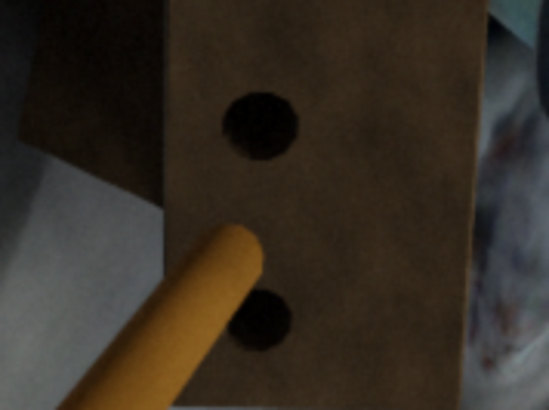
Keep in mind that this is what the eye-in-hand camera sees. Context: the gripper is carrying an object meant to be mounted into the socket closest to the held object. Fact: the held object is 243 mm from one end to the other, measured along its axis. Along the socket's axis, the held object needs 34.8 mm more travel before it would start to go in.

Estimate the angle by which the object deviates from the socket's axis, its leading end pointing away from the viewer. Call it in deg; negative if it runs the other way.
6
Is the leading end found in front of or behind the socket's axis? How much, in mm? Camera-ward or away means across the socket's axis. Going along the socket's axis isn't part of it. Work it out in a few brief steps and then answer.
Leading end at [233, 251], socket at [260, 126]
Gap along the axis ≈ 34.8 mm
Pushed straight in, it lands at [222, 103]
Its miss has a component of 26.2 px toward the viewer
Scale that way ≈ 8.82 px/mm
Offset = 26.2 / 8.82 = 3.0 mm
Final answer: 3.0 mm in front
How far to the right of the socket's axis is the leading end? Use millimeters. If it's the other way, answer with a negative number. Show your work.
Leading end at [233, 251], socket at [260, 126]
Gap along the axis ≈ 34.8 mm
Pushed straight in, it lands at [222, 103]
Its miss has a component of 35.5 px to the left
Scale that way ≈ 9.73 px/mm
Offset = 35.5 / 9.73 = 3.6 mm
Final answer: -3.6
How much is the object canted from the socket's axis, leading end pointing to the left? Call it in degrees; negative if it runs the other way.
-16
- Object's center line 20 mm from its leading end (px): [167, 337]
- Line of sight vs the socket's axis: 23 deg
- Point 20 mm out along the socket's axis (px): [269, 207]
